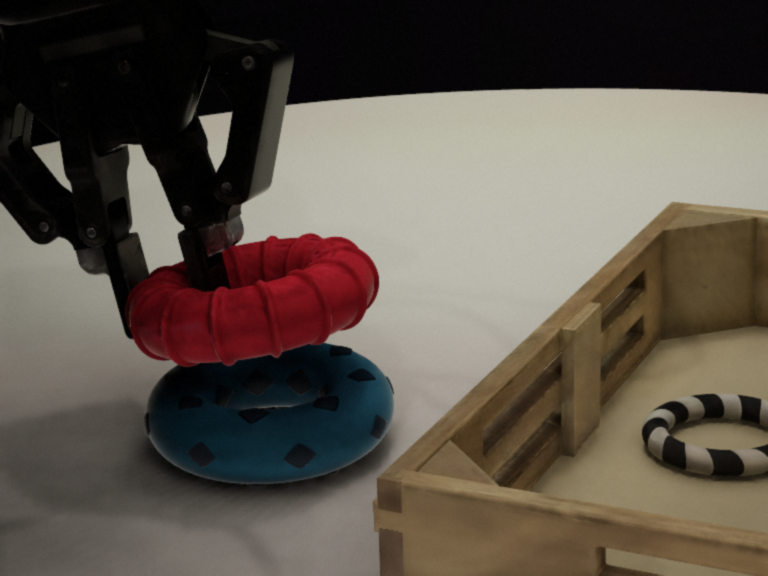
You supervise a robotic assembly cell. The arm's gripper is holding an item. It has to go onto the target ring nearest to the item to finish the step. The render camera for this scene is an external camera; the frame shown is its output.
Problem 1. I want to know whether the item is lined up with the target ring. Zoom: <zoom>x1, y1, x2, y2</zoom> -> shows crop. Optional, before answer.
<zoom>50, 210, 400, 560</zoom>
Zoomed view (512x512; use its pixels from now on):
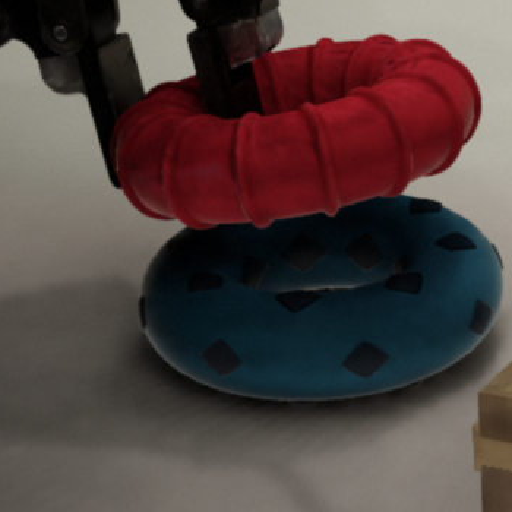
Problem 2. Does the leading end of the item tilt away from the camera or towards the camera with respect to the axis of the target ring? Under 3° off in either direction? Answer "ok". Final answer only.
Towards
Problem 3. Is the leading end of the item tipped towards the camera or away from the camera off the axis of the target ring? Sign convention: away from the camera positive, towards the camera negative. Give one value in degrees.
-5
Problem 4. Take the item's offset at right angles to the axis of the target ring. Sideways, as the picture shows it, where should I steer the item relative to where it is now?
Further right
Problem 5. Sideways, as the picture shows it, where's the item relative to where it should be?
Too far left
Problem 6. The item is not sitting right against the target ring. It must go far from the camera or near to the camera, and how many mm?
Far from the camera, by 3 mm.
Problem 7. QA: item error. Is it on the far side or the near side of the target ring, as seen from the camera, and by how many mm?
Near side, 3 mm
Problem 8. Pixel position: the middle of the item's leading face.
(306, 180)
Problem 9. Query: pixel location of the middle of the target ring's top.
(319, 239)
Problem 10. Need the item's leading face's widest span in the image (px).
314 px
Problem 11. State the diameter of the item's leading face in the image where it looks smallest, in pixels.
84 px
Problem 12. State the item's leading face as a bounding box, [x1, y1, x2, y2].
[151, 131, 460, 234]
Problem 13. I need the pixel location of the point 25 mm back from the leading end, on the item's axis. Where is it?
(287, 89)
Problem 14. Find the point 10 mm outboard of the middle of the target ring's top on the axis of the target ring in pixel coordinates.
(316, 204)
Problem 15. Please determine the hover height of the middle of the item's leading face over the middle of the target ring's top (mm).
18 mm
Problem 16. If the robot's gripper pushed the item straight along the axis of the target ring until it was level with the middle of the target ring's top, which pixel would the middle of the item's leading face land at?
(310, 243)
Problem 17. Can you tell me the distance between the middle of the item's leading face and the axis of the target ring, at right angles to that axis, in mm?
3 mm
